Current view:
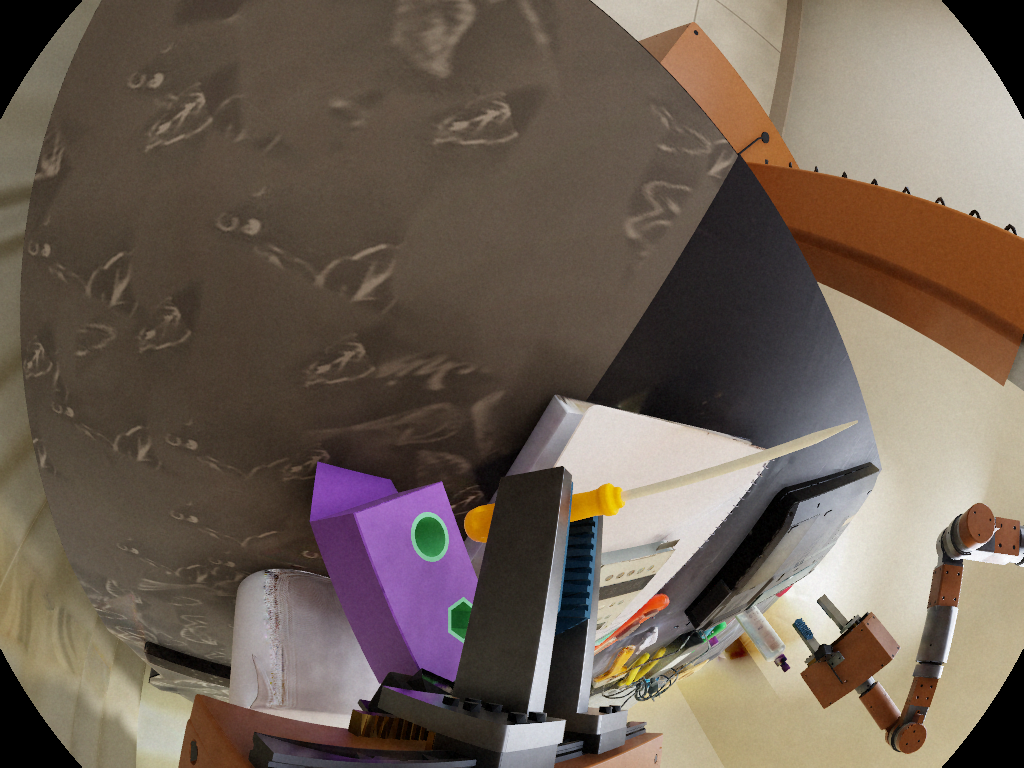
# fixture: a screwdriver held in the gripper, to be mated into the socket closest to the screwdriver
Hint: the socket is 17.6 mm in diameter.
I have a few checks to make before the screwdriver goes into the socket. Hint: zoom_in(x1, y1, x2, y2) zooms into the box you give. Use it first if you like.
zoom_in(360, 470, 490, 600)
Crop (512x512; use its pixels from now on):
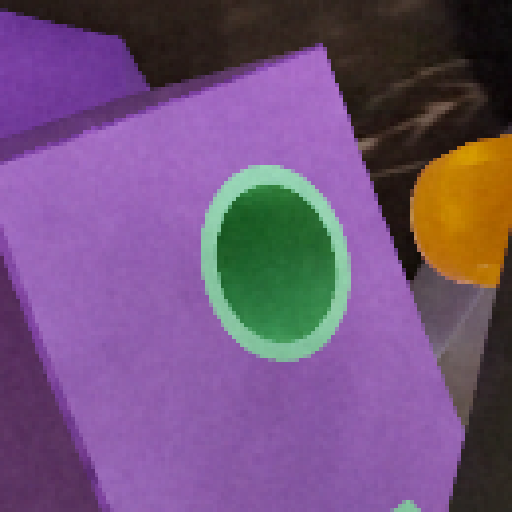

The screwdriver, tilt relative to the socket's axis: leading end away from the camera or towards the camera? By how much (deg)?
3° towards

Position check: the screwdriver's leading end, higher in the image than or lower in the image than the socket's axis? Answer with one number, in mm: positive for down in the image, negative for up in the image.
-1.7

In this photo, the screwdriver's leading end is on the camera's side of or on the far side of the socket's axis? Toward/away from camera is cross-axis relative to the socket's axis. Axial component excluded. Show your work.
Leading end at (435, 222), socket at (278, 263)
Gap along the axis ≈ 27.0 mm
Pushed straight in, it lands at (247, 251)
Its miss has a component of 28.1 px towards the camera
Scale that way ≈ 6.86 px/mm
Offset = 28.1 / 6.86 = 4.1 mm
So: camera's side

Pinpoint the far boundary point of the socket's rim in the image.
(334, 254)

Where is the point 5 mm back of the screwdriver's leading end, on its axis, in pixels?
(476, 215)

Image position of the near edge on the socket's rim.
(217, 271)

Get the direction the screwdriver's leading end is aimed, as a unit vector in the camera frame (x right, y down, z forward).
[-0.83, 0.32, 0.46]

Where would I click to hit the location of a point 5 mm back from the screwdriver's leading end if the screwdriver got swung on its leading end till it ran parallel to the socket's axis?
(475, 215)
